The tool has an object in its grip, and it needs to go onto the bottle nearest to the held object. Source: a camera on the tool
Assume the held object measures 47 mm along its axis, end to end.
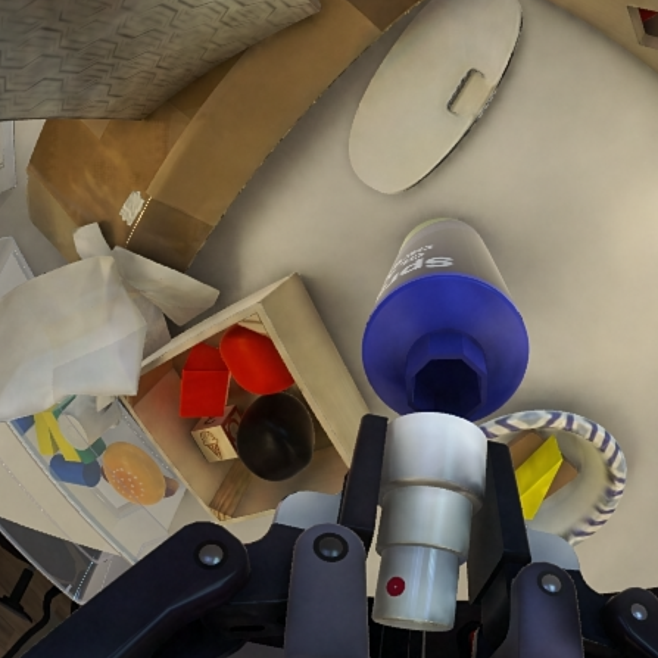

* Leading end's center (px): (434, 441)
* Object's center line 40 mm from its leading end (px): (418, 596)
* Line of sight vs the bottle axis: 29.7°
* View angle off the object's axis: 59.0°
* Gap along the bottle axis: 6.7 mm
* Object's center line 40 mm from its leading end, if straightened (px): (431, 568)
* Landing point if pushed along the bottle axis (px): (435, 427)

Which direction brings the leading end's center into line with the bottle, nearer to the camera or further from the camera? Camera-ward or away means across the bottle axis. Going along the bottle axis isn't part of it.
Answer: Nearer

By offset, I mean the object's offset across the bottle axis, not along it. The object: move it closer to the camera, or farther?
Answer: Closer

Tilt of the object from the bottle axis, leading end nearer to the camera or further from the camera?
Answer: Nearer

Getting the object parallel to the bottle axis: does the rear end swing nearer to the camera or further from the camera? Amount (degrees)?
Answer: Nearer, 22.1°

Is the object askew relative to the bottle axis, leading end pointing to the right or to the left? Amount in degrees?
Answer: Right, 4.6°

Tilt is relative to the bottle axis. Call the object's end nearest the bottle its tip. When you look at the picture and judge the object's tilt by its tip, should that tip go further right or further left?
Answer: The tip should go further left.
